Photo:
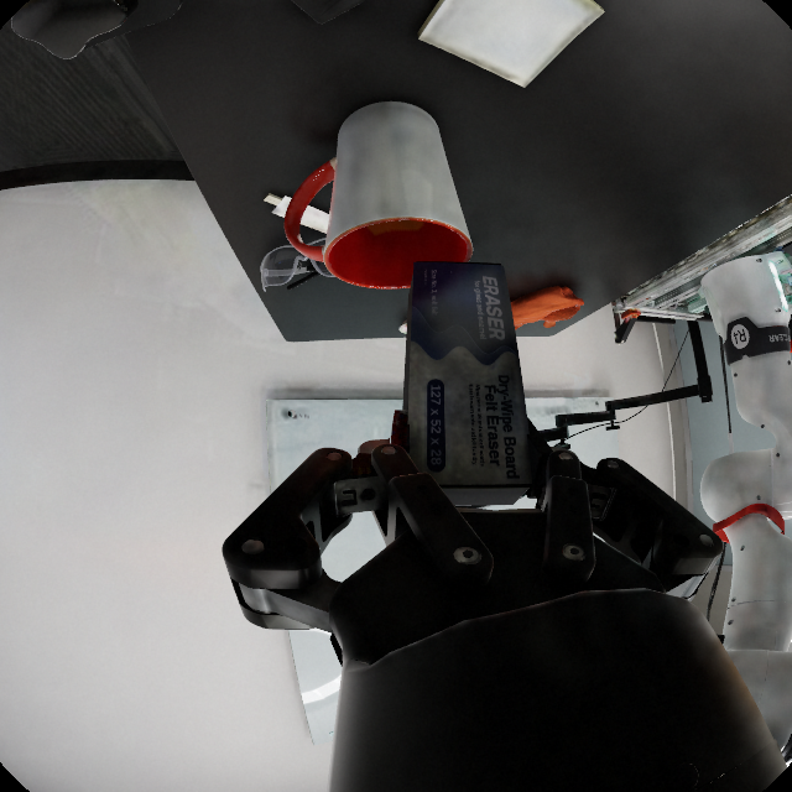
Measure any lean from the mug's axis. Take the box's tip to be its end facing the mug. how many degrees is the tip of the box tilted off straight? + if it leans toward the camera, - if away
-24°
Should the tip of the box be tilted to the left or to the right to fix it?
The tip should be tilted to the left.
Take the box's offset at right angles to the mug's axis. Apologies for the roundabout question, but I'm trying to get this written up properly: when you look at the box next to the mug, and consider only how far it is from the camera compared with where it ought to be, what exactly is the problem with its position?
It's too far from the camera
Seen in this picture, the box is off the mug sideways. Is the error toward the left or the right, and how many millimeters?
Toward the right, 31.4 mm
